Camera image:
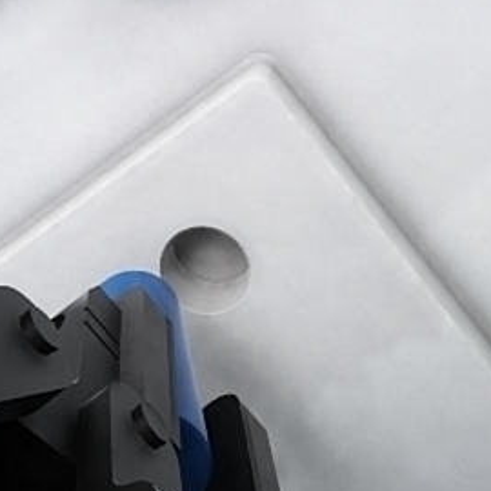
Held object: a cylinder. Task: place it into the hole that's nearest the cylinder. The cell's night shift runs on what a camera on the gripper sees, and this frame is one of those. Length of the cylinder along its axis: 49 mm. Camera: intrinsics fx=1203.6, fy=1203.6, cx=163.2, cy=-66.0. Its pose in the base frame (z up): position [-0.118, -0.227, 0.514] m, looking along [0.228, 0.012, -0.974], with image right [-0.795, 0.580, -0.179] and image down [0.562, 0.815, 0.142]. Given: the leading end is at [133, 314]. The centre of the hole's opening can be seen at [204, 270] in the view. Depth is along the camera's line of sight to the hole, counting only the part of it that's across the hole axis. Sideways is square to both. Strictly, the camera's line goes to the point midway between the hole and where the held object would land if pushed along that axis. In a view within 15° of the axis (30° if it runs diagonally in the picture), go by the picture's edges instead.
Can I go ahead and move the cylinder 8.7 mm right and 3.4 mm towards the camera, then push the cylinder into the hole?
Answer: Not yet. Tilt the cylinder's tail end 13° left and 8° away from the camera, pivoting on its leading end. Then make that move, and guide it straight in.
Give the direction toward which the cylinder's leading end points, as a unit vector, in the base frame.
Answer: [0.23, -0.11, -0.97]
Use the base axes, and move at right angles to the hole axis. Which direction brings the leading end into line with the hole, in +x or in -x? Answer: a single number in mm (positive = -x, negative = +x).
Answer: +7.7
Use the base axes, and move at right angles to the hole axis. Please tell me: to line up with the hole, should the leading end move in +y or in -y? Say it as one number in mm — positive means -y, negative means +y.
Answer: -5.4
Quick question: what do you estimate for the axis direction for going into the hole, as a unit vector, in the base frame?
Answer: [0.00, 0.00, -1.00]
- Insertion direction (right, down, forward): [0.18, -0.14, 0.97]
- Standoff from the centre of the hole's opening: 19.6 mm
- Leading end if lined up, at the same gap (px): [187, 318]
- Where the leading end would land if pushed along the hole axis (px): [154, 267]
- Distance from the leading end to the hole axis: 9.4 mm
